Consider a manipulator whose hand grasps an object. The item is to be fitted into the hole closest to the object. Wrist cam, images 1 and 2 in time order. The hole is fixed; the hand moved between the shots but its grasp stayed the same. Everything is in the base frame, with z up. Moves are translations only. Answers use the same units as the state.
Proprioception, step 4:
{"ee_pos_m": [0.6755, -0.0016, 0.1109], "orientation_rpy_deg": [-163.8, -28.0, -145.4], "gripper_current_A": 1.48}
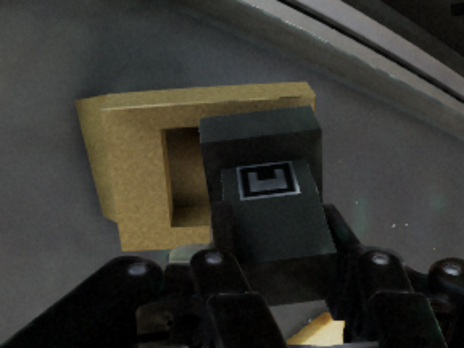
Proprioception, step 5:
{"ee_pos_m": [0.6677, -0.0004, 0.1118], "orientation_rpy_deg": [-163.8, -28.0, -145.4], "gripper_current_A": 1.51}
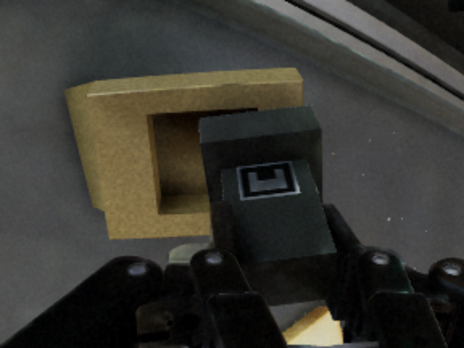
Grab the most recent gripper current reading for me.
1.51 A

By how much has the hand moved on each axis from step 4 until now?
[-0.0078, 0.0012, 0.0009]
